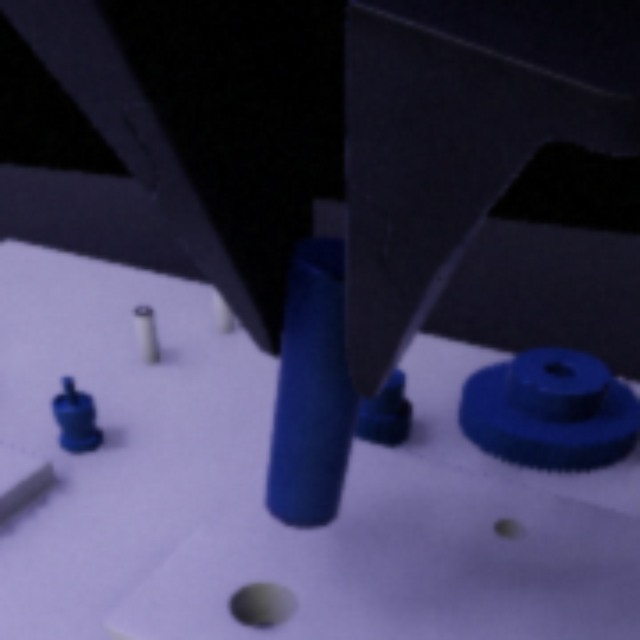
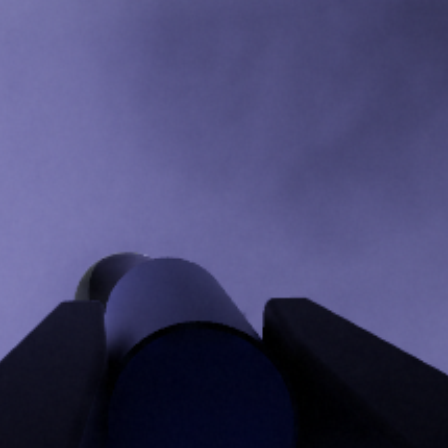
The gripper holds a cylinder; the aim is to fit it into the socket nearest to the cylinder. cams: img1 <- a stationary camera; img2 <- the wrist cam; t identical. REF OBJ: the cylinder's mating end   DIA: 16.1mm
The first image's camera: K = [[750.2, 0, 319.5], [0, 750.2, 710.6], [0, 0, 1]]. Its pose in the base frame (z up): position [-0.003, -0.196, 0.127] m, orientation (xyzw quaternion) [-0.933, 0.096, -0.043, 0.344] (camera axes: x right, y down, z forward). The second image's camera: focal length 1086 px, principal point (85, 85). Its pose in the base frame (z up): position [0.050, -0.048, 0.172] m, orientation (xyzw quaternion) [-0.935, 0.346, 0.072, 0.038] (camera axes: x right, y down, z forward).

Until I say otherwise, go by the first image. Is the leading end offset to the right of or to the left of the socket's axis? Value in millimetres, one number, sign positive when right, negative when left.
9

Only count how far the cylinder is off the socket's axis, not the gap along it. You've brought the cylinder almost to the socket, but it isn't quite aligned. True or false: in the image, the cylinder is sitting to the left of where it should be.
False

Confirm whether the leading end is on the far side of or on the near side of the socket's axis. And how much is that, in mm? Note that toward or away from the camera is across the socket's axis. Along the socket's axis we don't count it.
near side, 1 mm

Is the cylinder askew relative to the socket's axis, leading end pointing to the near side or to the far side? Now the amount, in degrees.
far side, 3°

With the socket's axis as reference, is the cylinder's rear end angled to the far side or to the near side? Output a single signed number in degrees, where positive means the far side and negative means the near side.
-3
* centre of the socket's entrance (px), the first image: (263, 604)
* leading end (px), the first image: (301, 506)
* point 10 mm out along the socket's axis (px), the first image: (262, 571)
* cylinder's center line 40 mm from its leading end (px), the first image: (331, 316)
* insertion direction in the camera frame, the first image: [-0.01, 0.65, 0.76]
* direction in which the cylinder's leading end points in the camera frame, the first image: [-0.15, 0.61, 0.78]
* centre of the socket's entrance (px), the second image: (128, 307)
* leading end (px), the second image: (168, 320)
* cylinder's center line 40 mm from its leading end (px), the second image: (193, 394)
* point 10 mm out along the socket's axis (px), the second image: (119, 320)
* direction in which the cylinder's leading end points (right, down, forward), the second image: [0.02, 0.05, 1.00]
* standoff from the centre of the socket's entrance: 28 mm
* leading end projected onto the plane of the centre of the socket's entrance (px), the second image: (184, 284)
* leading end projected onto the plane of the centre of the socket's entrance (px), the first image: (302, 606)
